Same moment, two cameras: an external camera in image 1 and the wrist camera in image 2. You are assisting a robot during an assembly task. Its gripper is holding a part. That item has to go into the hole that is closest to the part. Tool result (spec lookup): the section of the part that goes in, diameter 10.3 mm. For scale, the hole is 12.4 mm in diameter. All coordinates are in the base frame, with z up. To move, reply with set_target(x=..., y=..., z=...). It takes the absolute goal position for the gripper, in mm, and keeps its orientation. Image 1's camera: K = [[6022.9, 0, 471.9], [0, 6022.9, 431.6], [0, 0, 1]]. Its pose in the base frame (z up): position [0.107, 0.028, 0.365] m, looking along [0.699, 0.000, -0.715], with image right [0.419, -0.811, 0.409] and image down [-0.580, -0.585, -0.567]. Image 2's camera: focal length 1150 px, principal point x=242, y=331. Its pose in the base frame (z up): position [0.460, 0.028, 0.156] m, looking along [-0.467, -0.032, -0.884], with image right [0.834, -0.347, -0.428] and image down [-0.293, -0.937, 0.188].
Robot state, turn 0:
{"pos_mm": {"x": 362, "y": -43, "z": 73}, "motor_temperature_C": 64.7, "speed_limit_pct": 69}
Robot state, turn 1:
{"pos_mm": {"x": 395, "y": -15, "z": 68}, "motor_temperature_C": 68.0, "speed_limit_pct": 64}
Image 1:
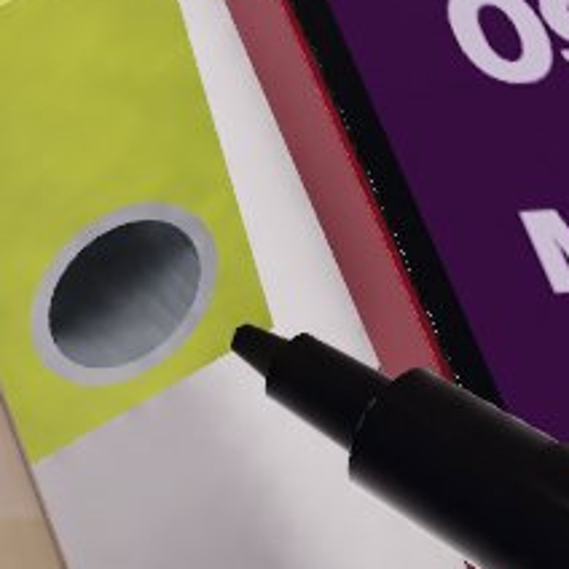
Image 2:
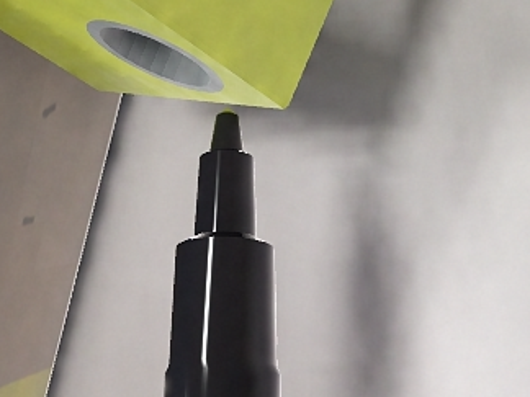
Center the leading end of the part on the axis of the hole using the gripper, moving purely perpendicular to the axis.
set_target(x=389, y=-9, z=71)
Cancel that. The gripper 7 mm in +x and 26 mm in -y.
set_target(x=402, y=-41, z=68)
